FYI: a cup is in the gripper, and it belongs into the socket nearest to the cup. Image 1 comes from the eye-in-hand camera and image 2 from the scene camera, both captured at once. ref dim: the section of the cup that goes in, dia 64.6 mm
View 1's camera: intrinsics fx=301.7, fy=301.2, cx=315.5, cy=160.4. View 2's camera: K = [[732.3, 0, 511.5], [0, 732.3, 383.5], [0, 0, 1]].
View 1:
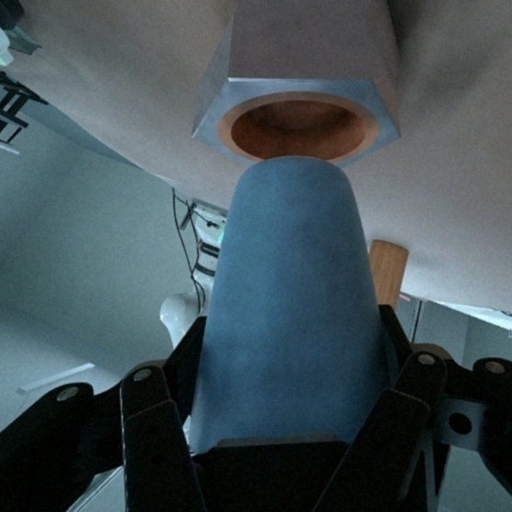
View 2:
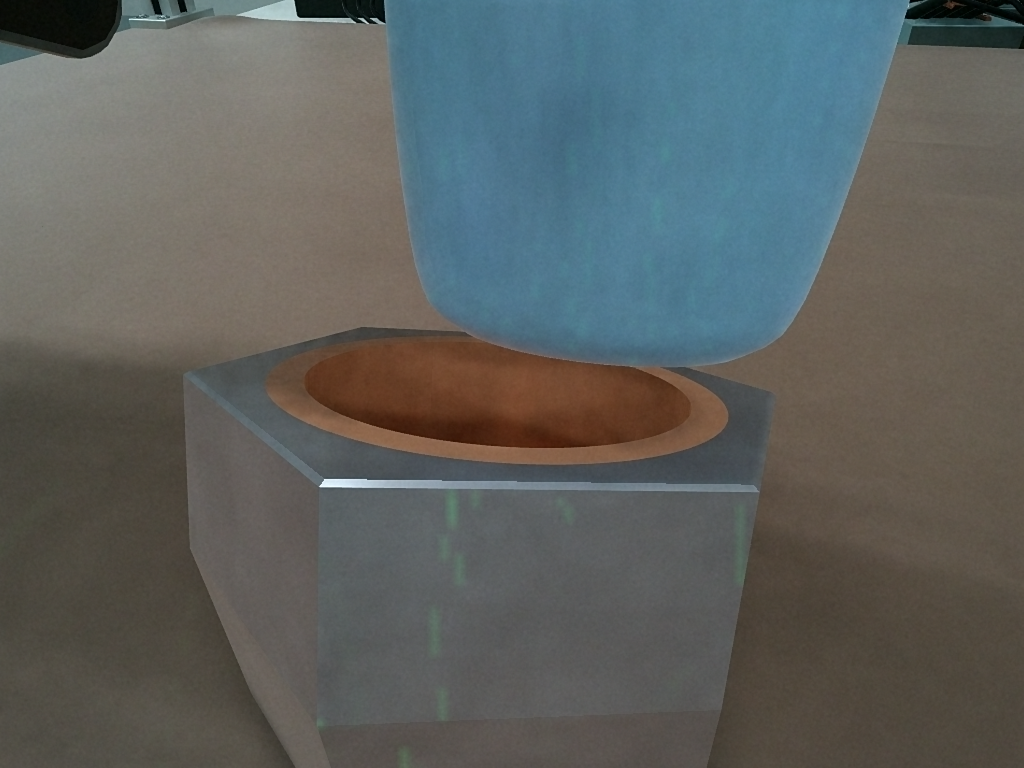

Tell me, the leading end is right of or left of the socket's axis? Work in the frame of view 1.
Left
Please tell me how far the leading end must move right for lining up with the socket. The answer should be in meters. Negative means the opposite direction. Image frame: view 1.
0.0029
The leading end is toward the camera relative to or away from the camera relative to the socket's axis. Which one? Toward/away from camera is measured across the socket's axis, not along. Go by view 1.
Away
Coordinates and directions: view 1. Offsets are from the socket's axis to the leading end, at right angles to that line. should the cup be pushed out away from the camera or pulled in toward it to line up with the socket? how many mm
pulled in toward the camera, 17.4 mm
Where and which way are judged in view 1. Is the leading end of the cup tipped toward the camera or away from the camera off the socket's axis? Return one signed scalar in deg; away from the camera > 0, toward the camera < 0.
0.1
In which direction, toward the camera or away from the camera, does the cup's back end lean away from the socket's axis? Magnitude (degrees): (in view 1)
Toward, 0.1°
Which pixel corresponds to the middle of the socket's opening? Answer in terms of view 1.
(299, 138)
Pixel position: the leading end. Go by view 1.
(294, 172)
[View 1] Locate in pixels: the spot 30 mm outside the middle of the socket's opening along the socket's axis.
(300, 196)
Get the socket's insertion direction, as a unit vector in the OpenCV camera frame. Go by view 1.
[-0.04, -0.92, 0.39]
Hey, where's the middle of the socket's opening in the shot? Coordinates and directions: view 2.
(499, 382)
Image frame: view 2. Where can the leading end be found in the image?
(599, 333)
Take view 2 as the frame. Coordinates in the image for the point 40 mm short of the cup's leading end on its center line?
(627, 63)
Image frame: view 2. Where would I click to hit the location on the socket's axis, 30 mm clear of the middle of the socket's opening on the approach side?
(512, 206)
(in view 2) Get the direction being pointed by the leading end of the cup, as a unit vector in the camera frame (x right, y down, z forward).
[-0.07, 0.96, 0.26]
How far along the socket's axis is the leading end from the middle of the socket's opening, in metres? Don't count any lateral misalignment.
0.0115 m
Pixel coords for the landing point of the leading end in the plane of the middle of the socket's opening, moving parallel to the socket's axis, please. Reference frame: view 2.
(591, 402)
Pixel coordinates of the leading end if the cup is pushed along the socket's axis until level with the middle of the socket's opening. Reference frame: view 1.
(294, 152)
